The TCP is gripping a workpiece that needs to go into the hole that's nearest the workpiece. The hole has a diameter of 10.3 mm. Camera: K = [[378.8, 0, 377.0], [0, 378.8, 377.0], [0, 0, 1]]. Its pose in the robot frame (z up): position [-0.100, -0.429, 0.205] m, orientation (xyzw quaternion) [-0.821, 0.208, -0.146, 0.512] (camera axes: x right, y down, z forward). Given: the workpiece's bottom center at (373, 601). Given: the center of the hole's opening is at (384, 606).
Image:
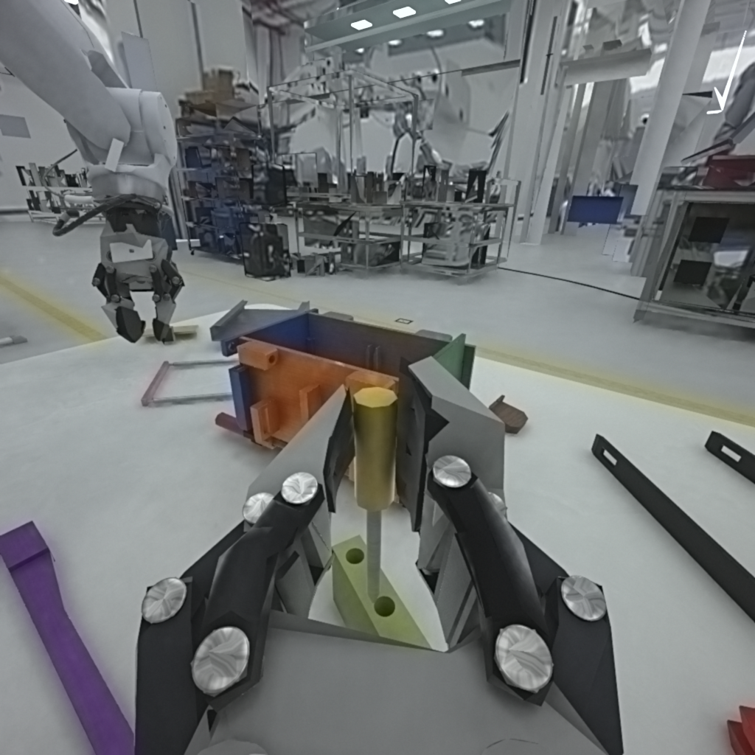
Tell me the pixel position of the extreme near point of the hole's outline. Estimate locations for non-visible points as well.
(384, 617)

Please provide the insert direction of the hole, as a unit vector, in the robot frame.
[0.00, 0.00, -1.00]

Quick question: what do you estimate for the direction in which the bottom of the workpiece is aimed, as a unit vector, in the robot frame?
[0.01, -0.02, -1.00]

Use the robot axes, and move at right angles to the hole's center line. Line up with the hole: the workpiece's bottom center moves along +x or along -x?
+x

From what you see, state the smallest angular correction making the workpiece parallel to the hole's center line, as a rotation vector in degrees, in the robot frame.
[1, 0, 0]

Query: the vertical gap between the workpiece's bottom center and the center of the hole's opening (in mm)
13.2

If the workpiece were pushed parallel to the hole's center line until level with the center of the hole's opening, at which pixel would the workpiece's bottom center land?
(372, 619)

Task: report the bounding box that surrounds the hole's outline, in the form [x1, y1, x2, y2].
[373, 596, 395, 616]

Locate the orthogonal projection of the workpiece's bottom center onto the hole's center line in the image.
(385, 588)

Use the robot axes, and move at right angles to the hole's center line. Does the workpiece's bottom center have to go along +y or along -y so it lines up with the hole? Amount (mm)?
2.9 mm +y

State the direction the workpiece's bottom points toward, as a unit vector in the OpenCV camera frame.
[-0.01, 0.91, 0.42]

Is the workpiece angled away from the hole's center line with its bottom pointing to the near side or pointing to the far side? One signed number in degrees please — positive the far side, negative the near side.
-1

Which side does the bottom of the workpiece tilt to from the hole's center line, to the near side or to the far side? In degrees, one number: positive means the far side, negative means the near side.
-1

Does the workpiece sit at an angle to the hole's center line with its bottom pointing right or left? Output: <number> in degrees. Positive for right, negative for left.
+1

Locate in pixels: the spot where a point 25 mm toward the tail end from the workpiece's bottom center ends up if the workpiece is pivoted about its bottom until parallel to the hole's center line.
(374, 563)

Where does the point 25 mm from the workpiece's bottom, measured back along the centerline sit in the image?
(373, 562)

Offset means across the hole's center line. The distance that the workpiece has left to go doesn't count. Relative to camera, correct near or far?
Far

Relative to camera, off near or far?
Near

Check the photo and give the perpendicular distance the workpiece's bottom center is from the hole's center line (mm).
8.6
